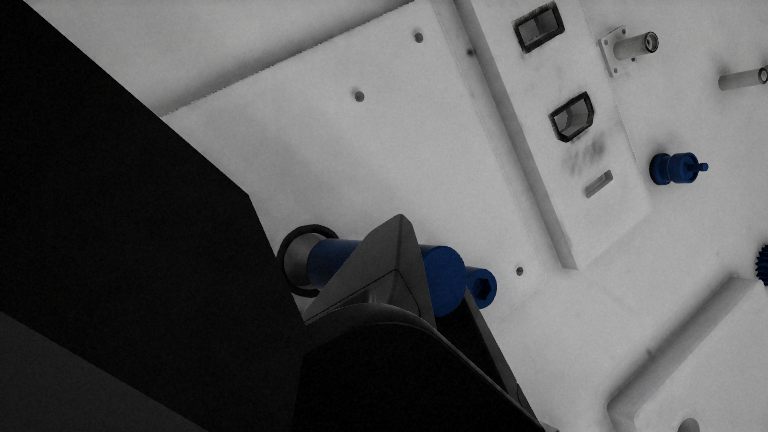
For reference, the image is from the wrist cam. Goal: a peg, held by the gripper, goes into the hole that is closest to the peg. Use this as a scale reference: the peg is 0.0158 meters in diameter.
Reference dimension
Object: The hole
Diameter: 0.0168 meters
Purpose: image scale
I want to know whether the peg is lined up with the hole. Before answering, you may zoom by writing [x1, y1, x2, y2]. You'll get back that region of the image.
[210, 100, 490, 380]
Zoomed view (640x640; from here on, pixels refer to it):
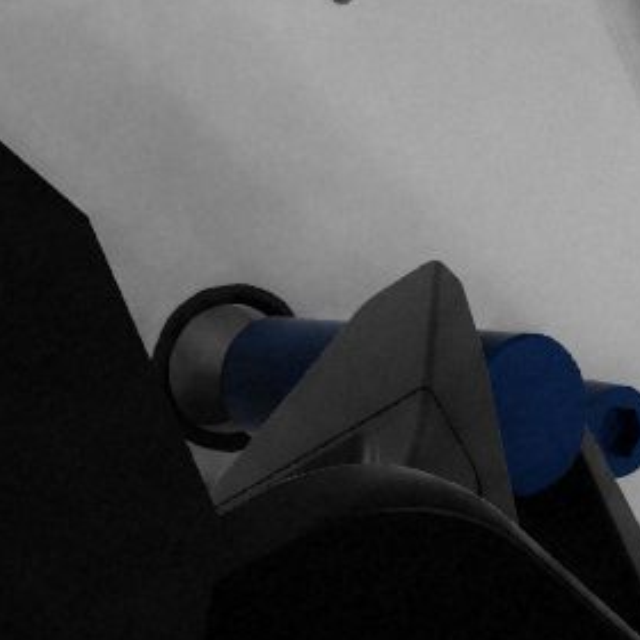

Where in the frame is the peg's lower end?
[273, 378]

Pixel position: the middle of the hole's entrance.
[231, 369]

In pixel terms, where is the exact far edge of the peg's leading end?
[323, 391]

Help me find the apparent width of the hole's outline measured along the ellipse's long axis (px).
132

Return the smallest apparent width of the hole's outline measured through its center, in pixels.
120

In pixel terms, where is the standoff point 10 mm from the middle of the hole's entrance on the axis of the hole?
[261, 376]

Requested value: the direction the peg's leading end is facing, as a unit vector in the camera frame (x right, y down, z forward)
[-0.59, 0.00, 0.81]

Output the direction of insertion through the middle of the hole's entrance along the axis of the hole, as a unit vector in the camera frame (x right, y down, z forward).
[-0.48, -0.03, 0.88]

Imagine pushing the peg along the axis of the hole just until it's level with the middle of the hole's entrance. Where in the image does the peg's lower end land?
[258, 374]

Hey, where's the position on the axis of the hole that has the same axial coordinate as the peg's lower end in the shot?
[245, 372]

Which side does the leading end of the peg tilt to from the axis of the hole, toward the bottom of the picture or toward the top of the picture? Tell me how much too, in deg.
3.4° down

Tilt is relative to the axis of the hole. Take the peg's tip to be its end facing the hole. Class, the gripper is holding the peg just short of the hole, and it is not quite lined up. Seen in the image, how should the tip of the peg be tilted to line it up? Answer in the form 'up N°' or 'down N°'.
up 3.4°

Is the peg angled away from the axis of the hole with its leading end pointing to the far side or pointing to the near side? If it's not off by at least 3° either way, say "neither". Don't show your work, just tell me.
near side

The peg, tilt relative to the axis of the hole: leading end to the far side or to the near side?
near side

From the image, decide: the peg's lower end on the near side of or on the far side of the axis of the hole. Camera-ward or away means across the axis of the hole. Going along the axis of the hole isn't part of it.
far side

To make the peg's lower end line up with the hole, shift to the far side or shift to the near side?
near side
